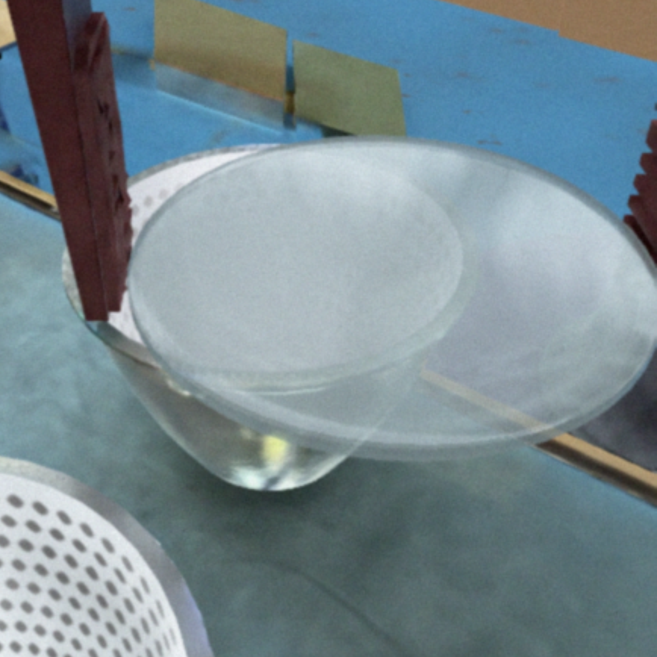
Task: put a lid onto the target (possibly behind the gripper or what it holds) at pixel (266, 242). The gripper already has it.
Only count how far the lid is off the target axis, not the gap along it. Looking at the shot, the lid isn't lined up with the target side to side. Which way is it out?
Right
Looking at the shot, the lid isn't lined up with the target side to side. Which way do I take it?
Left
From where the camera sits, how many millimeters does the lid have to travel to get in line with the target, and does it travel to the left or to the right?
20.1 mm, to the left
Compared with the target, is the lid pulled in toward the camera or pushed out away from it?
Pulled in
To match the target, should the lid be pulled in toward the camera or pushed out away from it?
Pushed out
